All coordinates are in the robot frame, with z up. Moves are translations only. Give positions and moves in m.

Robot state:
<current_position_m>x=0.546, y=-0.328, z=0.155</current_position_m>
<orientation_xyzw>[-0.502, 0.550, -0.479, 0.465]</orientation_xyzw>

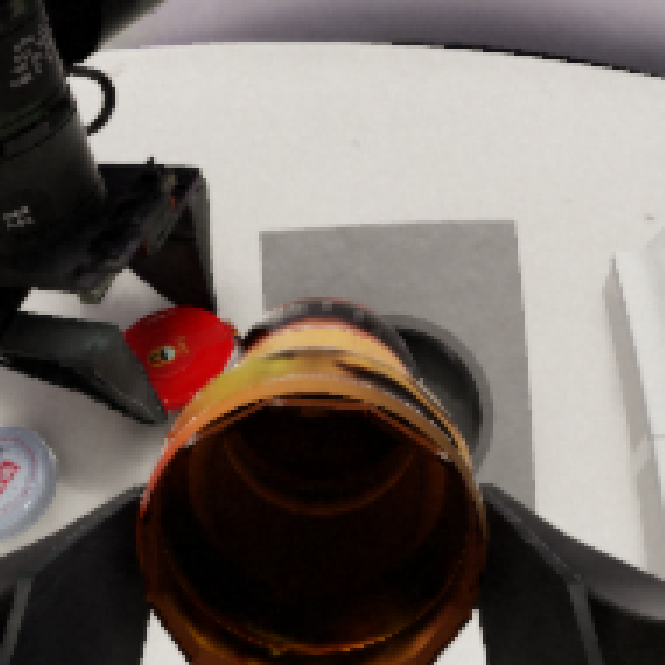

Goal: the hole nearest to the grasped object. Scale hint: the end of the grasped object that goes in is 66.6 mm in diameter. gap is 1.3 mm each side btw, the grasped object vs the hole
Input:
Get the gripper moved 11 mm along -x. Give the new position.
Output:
x=0.535, y=-0.328, z=0.155
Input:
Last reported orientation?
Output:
[-0.502, 0.550, -0.479, 0.465]
